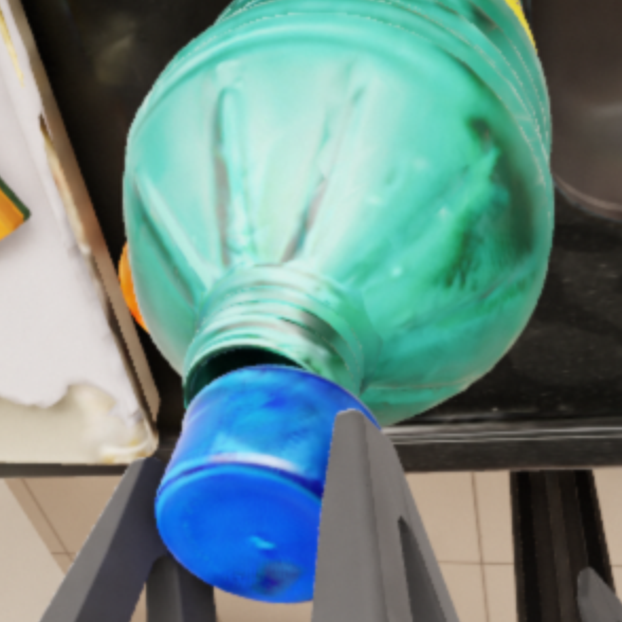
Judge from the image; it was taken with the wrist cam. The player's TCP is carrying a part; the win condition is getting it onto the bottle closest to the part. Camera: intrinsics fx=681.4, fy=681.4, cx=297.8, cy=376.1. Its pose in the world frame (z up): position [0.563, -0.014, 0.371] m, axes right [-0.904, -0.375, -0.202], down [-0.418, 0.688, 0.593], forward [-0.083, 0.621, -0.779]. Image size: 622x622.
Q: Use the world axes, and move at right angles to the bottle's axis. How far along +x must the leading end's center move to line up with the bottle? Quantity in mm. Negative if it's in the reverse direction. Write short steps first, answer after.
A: Move right ≈ -6.0 mm, along [-0.99, -0.12, 0.00]
Move to the far side ≈ -4.2 mm, along [-0.12, 0.99, 0.00]
x: -6.0 × -0.99 + -4.2 × -0.12 = 6.4 mm
Final answer: +6.4
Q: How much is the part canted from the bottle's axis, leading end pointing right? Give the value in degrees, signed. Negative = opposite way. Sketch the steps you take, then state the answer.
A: Leading end at [285, 446]
20 mm back along its center line: [257, 539]
If it were straight, that would be at [255, 539]
The difference has a component of 2.1 px right
At about 6.87 px/mm, that's 2.1 / 6.87 = 0.3 mm
Its back end leans asin(0.3 / 20) = 1° that way, so its leading end points left
Final answer: -1
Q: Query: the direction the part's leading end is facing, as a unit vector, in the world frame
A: [0.01, 0.01, -1.00]
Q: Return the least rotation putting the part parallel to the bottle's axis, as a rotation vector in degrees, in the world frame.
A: [0, 1, 0]
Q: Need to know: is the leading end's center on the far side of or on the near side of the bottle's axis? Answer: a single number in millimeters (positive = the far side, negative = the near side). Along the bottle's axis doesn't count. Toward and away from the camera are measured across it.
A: +4.2
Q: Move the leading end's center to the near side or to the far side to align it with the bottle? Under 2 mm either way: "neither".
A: Near side
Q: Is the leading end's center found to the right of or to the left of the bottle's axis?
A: Right
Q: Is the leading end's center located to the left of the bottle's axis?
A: No
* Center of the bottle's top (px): [259, 410]
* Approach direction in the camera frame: [0.20, -0.59, 0.78]
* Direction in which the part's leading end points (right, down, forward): [0.19, -0.59, 0.78]
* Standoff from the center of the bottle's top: 1.7 mm
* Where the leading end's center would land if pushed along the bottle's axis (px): [287, 440]
